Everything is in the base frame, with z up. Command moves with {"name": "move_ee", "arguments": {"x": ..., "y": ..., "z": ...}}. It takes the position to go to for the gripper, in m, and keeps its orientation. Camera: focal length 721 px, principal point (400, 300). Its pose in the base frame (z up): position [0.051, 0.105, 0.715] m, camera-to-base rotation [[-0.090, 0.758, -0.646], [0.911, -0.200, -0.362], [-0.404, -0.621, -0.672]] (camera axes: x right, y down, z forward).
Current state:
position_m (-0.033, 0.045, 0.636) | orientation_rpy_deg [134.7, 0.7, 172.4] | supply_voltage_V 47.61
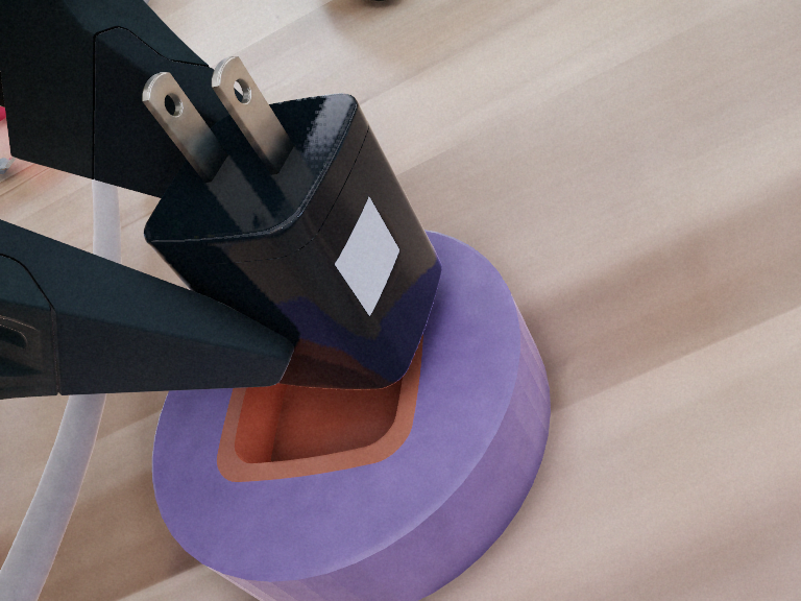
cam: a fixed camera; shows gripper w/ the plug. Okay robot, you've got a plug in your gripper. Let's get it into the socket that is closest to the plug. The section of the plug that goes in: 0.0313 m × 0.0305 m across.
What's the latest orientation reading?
[134.7, 0.7, 172.4]
